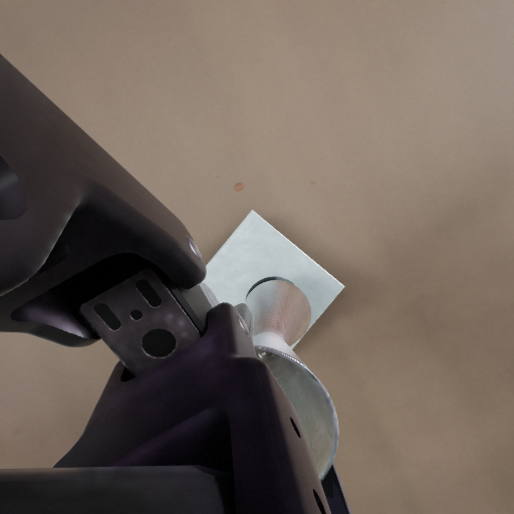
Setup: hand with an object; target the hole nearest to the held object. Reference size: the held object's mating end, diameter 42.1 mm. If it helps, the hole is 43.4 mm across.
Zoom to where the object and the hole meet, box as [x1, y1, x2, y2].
[200, 230, 350, 380]
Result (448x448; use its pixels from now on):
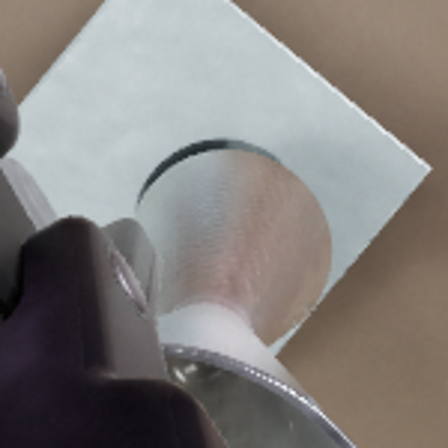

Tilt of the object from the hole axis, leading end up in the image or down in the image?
Up

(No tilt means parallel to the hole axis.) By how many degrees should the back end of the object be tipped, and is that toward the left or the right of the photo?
7°, toward the right.

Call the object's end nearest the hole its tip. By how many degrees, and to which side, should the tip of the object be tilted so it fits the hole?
7° to the left

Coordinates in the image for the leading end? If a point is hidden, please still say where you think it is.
(229, 249)

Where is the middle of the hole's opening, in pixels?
(221, 227)

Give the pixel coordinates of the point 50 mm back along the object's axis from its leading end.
(209, 335)

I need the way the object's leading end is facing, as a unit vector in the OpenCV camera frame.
[0.12, -0.10, 0.99]

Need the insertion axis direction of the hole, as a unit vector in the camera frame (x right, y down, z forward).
[0.00, -0.03, 1.00]

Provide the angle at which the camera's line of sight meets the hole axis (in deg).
11°

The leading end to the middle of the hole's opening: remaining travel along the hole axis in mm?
Hard to tell when looking along the axis: probably 28 to 53 mm. A look from the side would settle it.

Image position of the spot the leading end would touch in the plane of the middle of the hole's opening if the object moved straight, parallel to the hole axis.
(221, 220)
